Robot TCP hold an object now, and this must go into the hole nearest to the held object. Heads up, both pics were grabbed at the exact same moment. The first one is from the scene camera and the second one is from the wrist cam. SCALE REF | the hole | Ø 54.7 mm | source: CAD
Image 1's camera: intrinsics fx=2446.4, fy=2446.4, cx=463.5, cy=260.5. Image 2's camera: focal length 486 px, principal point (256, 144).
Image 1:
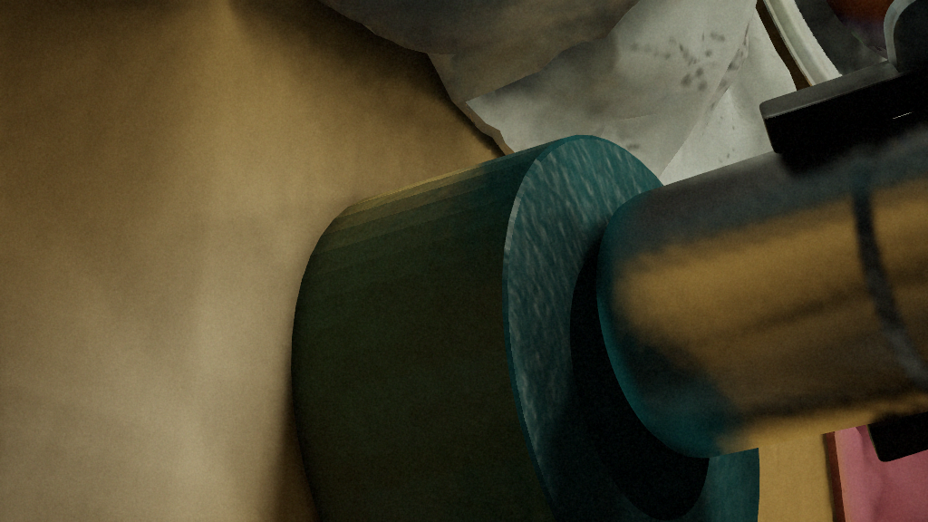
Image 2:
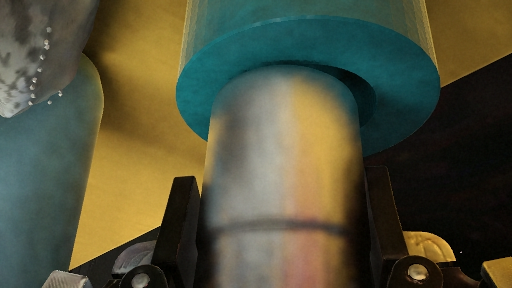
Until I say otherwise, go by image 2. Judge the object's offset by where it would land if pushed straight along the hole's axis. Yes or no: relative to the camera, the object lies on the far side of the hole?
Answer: No
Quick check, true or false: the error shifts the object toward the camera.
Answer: True
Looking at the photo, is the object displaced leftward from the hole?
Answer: Yes
